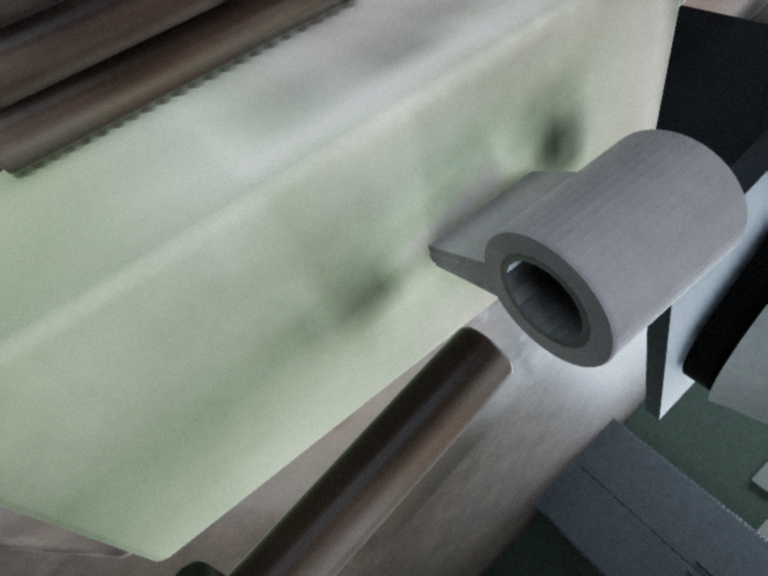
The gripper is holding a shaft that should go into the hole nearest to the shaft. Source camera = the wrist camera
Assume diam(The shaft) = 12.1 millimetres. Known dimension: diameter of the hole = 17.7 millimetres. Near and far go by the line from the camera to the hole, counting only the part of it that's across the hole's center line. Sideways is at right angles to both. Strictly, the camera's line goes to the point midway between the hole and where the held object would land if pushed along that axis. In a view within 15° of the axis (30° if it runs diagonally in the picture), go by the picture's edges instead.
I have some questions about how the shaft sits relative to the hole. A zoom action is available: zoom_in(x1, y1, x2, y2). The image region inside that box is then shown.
zoom_in(260, 200, 620, 560)
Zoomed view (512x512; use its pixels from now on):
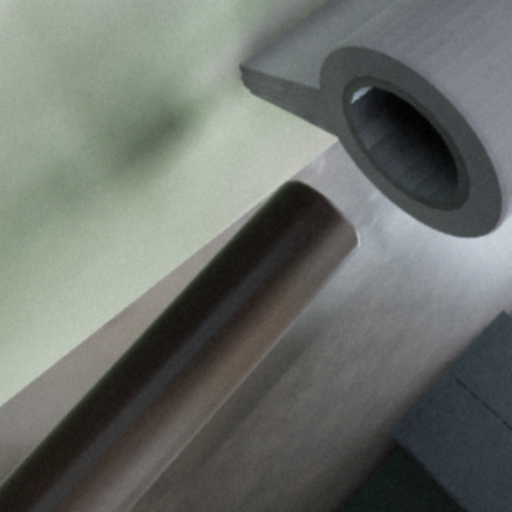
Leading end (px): (324, 210)
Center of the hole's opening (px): (401, 144)
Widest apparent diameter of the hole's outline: 141 px
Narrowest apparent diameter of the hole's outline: 65 px
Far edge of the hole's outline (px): (378, 163)
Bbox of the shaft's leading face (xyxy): [287, 175, 364, 245]
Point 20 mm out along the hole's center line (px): (286, 238)
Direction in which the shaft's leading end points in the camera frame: [0.69, -0.69, 0.22]
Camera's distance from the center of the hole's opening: 10.0 cm
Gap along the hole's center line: 14.0 mm
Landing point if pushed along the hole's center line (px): (403, 145)
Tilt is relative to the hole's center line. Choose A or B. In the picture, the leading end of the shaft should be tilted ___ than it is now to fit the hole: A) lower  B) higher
A
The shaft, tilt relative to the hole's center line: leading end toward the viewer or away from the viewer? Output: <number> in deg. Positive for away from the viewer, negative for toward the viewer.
-5
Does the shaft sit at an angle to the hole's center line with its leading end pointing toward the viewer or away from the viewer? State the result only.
Toward
